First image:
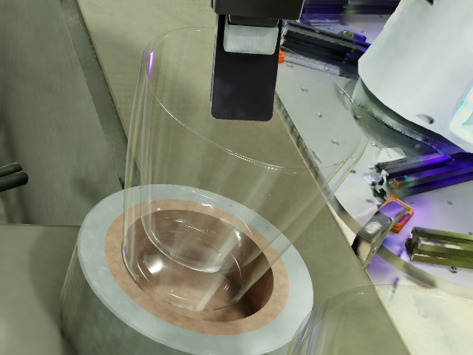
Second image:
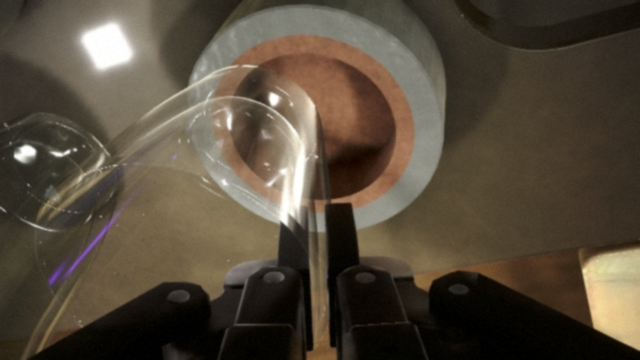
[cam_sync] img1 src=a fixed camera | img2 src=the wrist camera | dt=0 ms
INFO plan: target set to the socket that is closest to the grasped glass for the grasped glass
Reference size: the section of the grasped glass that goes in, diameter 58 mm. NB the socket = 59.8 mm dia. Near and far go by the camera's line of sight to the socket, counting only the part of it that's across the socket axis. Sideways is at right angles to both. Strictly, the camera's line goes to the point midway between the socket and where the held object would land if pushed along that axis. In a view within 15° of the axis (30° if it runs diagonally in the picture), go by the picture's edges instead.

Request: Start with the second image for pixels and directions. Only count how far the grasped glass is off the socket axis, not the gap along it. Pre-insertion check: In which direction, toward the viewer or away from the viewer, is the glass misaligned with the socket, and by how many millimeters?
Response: Toward the viewer, 0.7 mm

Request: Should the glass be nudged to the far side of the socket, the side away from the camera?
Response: Yes

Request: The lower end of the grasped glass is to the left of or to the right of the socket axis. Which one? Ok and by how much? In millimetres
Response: Left, 18.6 mm

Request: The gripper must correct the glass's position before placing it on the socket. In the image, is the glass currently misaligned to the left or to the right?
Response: To the left

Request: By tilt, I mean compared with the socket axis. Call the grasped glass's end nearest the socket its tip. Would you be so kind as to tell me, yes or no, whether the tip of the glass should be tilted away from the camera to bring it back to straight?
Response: Yes

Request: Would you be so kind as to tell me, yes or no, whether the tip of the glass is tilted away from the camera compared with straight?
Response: No

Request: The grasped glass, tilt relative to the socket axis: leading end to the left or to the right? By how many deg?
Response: Left, 1°
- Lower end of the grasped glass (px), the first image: (184, 265)
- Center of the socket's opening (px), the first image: (198, 262)
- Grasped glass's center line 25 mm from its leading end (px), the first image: (207, 213)
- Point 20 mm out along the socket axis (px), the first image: (214, 223)
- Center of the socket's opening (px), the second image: (311, 131)
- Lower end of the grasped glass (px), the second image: (254, 125)
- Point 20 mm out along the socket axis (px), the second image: (300, 162)
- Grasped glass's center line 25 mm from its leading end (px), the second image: (234, 169)
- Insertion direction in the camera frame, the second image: [0.17, -0.57, 0.81]
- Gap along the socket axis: 11.5 mm
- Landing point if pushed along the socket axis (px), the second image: (262, 109)
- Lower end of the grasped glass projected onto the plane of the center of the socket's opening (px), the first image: (175, 288)

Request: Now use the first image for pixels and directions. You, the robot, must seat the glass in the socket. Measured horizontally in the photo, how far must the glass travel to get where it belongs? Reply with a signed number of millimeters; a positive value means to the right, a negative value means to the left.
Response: +4.5 mm

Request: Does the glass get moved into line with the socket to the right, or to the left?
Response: right
